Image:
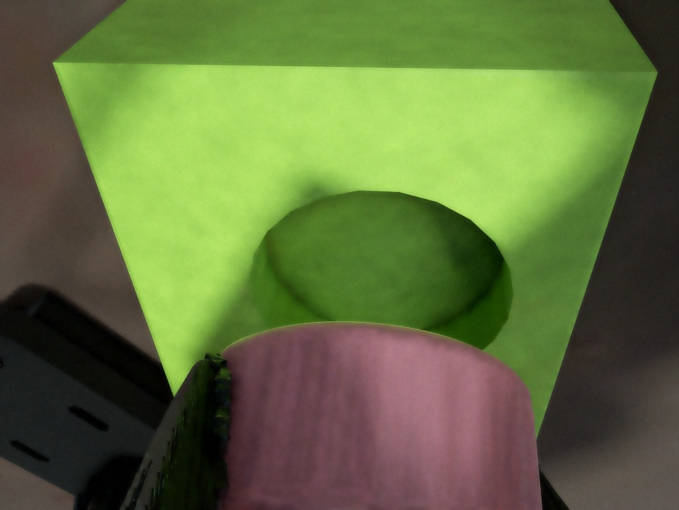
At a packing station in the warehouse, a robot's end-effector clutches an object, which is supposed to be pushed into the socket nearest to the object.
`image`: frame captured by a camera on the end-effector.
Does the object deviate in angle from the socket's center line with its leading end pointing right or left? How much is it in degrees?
Left, 1.7 deg
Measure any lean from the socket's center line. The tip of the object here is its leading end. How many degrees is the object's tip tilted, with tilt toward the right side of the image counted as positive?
-1.7°
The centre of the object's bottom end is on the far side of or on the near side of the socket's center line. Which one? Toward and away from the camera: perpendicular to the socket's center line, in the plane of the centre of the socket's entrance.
Near side
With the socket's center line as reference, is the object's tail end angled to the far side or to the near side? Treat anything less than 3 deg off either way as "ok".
Far side
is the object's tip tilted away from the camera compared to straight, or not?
no
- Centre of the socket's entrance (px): (377, 298)
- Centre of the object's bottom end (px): (366, 387)
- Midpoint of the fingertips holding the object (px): (357, 415)
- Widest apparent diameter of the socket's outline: 265 px
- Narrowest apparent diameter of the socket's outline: 189 px
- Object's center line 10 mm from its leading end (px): (362, 446)
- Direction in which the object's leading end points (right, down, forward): [0.09, -0.83, 0.55]
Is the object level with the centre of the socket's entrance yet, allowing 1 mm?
No
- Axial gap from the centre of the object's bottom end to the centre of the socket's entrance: 26.8 mm
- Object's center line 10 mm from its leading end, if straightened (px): (360, 439)
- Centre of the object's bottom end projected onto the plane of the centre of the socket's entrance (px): (377, 280)
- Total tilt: 15.7 deg
